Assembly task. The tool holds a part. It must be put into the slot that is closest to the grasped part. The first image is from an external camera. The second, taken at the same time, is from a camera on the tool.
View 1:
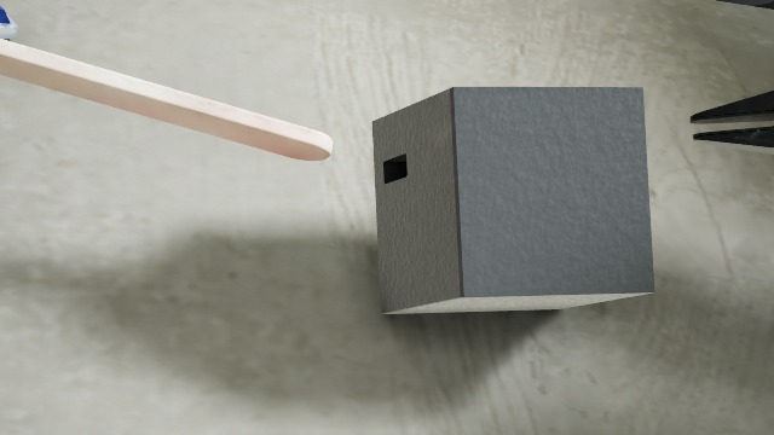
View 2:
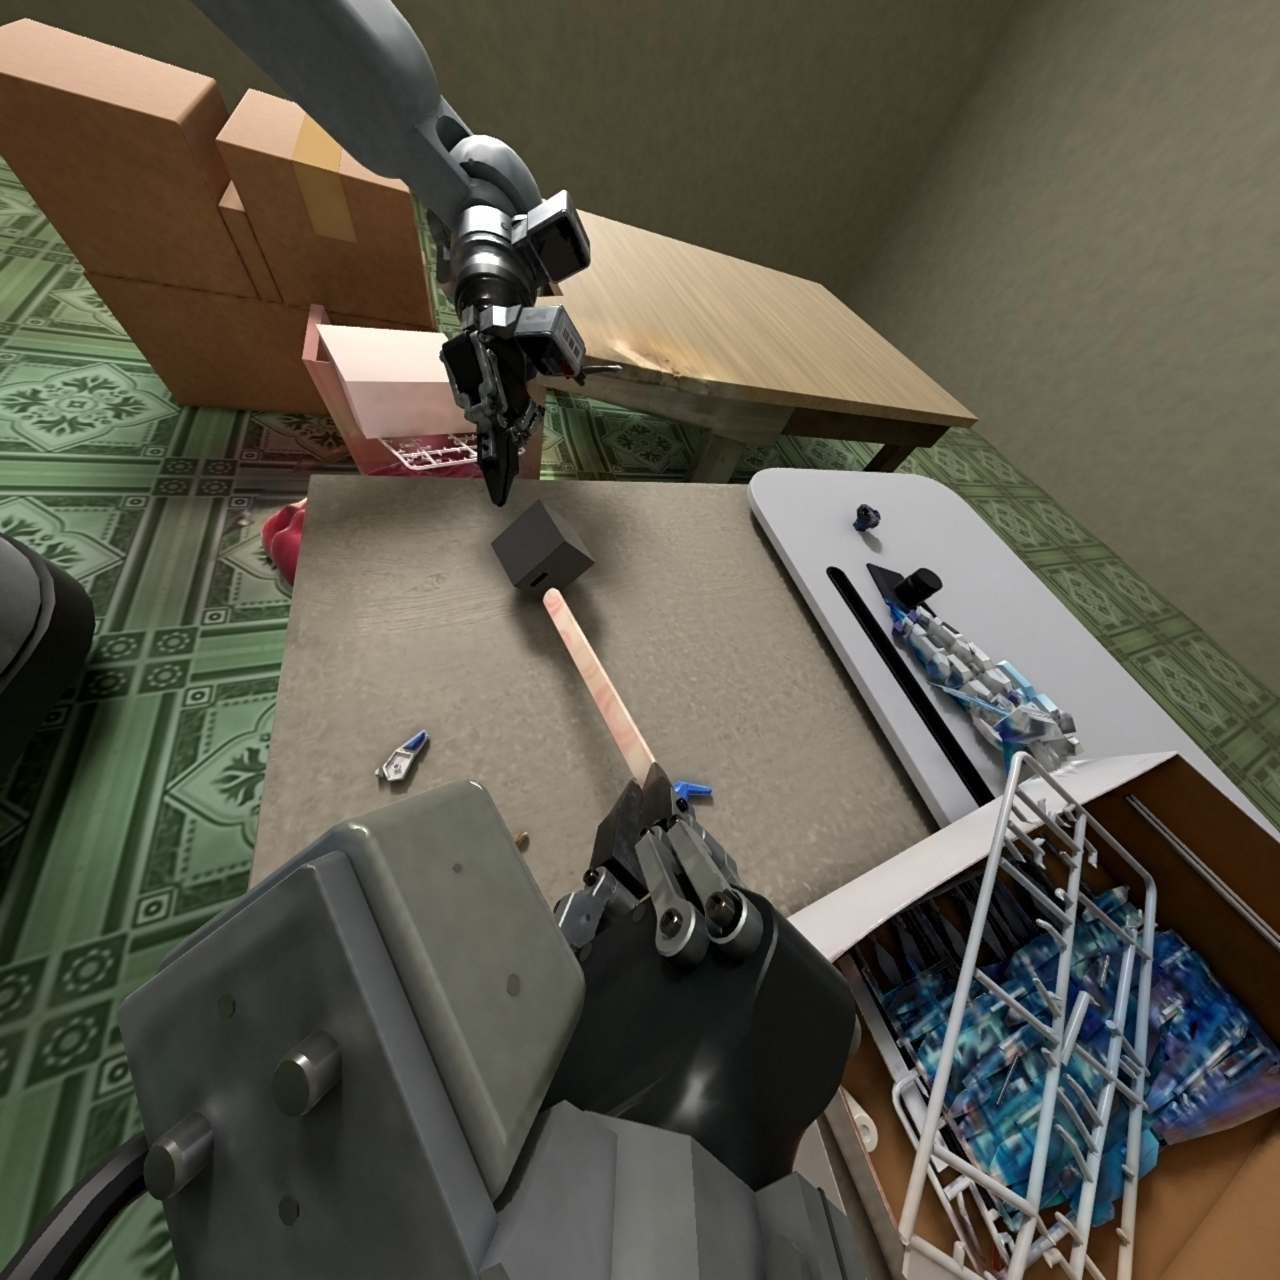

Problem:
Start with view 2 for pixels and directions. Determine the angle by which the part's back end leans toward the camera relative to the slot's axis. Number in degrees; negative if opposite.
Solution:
+16

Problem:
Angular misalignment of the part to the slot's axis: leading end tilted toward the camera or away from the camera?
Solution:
Away

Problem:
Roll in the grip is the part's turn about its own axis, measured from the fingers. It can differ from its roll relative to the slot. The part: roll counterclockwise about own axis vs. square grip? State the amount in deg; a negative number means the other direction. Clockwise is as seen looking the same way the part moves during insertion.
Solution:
+6

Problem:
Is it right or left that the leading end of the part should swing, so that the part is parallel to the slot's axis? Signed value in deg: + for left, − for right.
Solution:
+1

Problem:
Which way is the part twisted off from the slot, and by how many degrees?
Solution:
Counterclockwise, 5°

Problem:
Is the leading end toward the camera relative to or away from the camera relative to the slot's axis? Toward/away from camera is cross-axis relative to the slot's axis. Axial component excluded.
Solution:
Toward

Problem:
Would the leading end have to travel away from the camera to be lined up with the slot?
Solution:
Yes
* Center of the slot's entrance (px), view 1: (395, 169)
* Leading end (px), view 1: (328, 151)
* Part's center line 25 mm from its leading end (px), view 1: (227, 122)
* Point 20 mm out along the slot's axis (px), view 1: (312, 169)
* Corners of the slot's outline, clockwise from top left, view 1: (383, 161), (406, 153), (407, 176), (384, 184)
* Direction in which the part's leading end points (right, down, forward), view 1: [0.89, 0.25, 0.38]
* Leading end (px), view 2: (548, 592)
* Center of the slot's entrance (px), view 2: (538, 579)
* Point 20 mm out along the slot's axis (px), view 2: (550, 599)
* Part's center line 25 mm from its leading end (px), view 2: (560, 613)
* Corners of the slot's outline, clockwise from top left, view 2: (529, 585), (544, 572), (548, 574), (533, 587)
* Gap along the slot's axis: 16.9 mm
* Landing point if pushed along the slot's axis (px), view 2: (539, 575)
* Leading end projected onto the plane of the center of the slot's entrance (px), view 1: (399, 151)

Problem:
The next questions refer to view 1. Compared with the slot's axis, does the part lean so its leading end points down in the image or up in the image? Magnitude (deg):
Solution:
Down, 15 deg

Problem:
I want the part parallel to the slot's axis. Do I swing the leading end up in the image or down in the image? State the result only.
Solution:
Up
